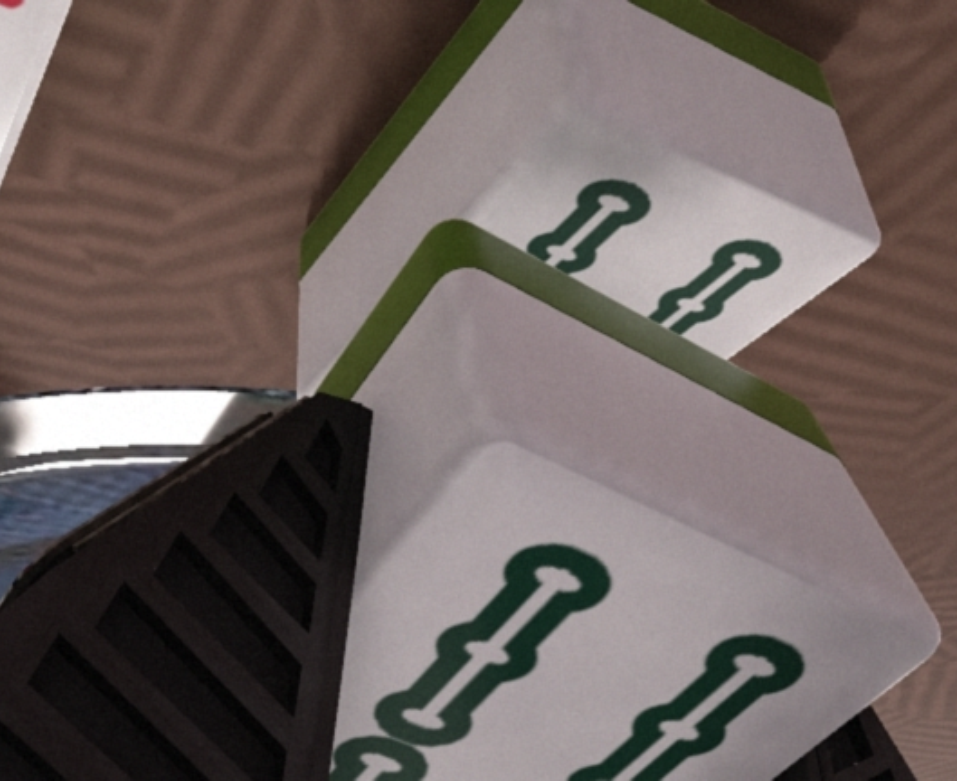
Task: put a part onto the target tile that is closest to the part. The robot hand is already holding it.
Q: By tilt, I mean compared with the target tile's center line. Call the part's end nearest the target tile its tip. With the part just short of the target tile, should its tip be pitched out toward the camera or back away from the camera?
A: Out toward the camera
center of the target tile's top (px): (562, 337)
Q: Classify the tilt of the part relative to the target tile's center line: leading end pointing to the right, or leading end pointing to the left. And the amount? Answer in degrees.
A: left, 5°
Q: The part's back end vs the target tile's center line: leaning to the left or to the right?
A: right
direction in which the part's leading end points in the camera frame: [-0.02, -0.58, 0.81]
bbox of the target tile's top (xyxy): [287, 95, 898, 492]
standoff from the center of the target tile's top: 22.7 mm
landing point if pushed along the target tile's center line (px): (442, 317)
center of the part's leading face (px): (455, 525)
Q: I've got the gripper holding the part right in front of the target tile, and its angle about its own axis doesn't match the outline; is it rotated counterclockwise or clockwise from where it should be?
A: It's rotated 2° clockwise from where it should be.
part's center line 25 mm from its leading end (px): (496, 775)
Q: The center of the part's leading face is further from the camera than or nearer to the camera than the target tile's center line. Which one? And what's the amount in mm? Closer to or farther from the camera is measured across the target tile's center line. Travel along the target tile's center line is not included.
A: nearer, 5.2 mm
